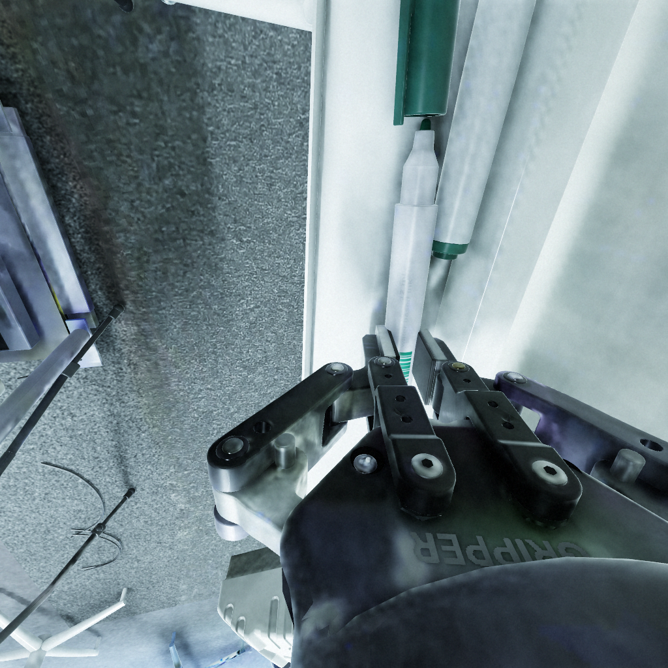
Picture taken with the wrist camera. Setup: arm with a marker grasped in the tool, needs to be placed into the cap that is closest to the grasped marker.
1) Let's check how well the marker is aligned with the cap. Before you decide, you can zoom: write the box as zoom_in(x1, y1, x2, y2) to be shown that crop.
zoom_in(360, 90, 480, 210)
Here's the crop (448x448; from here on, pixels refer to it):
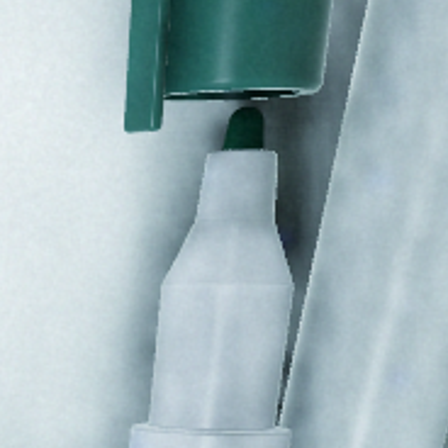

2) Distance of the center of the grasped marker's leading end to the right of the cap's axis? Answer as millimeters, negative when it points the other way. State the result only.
2

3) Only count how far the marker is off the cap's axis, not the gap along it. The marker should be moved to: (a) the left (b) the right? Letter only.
a

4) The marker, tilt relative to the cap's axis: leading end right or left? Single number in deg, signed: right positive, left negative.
1

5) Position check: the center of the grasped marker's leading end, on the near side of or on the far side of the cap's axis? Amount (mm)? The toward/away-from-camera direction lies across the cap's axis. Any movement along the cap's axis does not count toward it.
Can't tell exactly from this view: probably between 4 mm to the near side and 12 mm to the far side. A closer look or another angle would help.

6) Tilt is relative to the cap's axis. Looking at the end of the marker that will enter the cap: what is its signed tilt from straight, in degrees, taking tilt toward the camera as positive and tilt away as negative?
-5°
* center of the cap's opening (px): [227, 95]
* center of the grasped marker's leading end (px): [247, 106]
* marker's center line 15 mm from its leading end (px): [228, 275]
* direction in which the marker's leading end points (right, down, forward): [0.01, -0.90, -0.44]
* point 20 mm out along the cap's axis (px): [205, 323]

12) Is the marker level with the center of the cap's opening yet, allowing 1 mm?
yes
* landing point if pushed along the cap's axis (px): [248, 97]
